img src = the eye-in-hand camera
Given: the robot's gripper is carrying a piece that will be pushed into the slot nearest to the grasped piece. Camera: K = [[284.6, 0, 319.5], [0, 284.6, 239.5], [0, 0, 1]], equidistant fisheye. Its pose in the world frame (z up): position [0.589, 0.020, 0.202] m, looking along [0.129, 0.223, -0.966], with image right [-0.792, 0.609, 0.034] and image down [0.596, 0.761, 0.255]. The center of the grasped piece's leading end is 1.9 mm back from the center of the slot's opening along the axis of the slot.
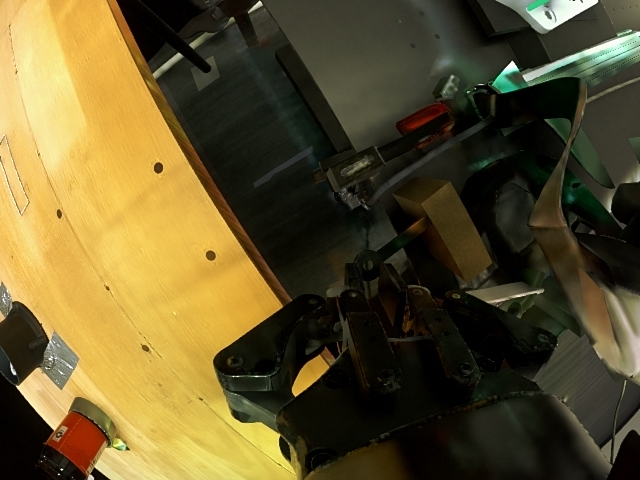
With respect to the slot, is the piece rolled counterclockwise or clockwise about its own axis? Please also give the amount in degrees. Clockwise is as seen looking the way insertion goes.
Hard to tell from this view: somewhere between 30° clockwise and 5° counterclockwise. I'd look again from closer, or from another side.
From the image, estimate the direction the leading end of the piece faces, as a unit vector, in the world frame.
[-1.00, -0.01, 0.00]
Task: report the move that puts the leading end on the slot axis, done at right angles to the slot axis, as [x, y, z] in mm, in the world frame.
[0.0, 1.1, -3.5]
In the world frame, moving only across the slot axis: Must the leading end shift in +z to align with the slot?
no
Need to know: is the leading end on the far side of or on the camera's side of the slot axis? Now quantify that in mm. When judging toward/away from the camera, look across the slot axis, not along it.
Can't tell exactly from this view: somewhere between 9 mm to the camera's side and 4 mm to the far side. A closer look or another angle would help.
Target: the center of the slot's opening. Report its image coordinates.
(428, 219)
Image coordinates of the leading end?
(427, 220)
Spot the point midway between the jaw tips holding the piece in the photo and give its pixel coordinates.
(367, 278)
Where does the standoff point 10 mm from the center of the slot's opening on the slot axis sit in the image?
(416, 228)
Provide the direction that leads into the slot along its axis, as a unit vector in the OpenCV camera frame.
[0.79, -0.60, -0.13]
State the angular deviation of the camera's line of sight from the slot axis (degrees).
77°
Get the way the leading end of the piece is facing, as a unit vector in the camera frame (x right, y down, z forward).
[0.79, -0.60, -0.14]
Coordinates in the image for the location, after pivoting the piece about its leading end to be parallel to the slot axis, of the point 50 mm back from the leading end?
(362, 270)
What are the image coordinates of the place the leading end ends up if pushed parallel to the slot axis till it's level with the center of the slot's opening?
(429, 219)
